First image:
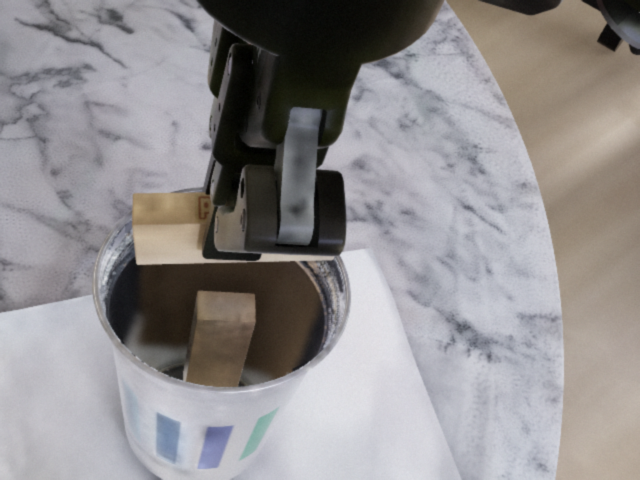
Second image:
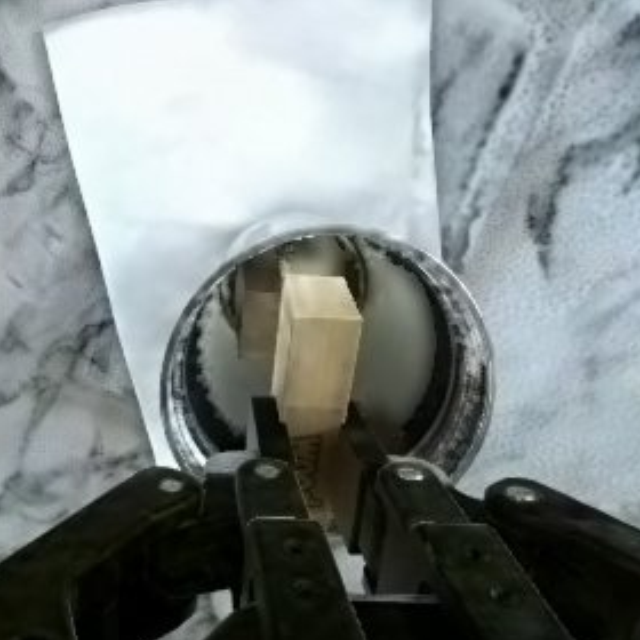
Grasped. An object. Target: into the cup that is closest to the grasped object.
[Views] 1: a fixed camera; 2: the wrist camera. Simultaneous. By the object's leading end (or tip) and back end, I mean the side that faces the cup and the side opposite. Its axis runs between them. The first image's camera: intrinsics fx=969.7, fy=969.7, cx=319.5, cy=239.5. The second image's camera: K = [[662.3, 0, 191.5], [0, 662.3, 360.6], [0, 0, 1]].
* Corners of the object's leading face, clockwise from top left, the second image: [283, 273], [344, 276], [308, 513], [258, 510]
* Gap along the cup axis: 10.9 mm

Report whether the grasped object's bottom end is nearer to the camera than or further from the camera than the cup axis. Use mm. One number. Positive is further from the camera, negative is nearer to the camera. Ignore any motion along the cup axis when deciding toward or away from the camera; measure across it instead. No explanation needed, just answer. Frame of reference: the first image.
9.5

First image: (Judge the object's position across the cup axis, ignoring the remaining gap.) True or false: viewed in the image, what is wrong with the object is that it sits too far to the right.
True
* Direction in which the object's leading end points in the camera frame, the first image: [-0.09, 0.58, 0.81]
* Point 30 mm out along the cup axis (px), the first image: [235, 235]
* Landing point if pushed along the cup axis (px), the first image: [231, 263]
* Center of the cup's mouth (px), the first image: [225, 282]
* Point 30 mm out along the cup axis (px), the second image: [339, 452]
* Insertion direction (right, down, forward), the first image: [-0.20, 0.60, 0.78]

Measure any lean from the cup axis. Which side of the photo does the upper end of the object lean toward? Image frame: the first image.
The left.

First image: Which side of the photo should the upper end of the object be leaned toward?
The right.
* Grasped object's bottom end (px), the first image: [235, 247]
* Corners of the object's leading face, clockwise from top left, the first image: [136, 233], [330, 229], [333, 260], [136, 265]

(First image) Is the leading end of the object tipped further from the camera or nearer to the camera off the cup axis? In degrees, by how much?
3° further
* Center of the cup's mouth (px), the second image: [325, 399]
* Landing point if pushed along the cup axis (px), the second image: [294, 388]
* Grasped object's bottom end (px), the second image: [297, 405]
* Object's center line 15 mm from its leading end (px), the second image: [302, 436]

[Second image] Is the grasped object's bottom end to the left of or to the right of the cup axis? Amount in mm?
7.8 mm left

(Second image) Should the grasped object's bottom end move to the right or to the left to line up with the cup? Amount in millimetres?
7.8 mm right
